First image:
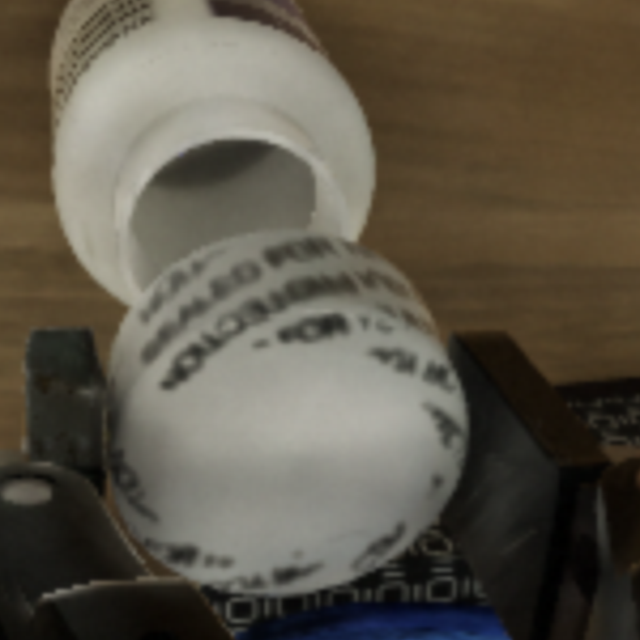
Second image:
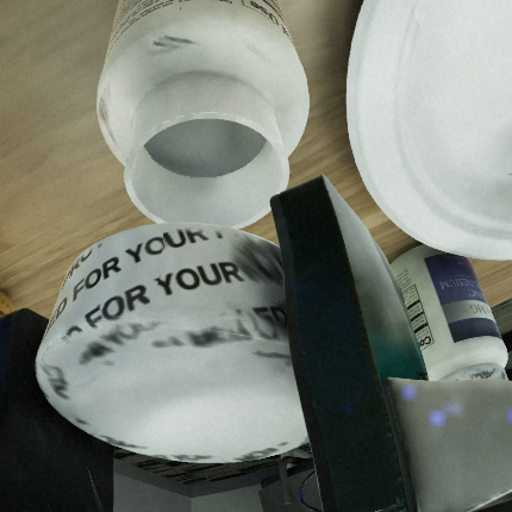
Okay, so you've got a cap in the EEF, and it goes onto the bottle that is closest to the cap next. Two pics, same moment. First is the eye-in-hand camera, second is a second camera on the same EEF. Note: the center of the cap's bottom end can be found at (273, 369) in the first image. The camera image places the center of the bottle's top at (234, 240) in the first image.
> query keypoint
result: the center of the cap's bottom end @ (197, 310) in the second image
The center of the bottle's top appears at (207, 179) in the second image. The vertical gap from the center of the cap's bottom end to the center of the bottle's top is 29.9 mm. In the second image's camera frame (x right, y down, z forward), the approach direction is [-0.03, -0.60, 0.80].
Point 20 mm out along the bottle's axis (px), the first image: (254, 307)
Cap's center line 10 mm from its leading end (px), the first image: (287, 423)
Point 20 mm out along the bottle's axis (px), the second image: (212, 265)
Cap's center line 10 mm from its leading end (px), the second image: (192, 367)
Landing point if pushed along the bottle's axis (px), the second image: (193, 172)
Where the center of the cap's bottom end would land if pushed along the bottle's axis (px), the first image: (240, 261)
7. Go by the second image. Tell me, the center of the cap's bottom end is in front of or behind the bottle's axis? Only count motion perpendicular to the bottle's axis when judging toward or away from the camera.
In front
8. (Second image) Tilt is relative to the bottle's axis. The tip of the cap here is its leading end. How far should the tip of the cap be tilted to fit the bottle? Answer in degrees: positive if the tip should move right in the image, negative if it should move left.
-5.1°
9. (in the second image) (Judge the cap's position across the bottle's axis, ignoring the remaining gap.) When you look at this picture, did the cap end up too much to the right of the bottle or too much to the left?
left
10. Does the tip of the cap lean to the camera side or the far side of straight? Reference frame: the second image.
It leans to the far side, by 5.5°.
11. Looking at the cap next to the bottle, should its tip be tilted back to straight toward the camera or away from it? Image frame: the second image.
Its tip should be tilted back toward the camera.
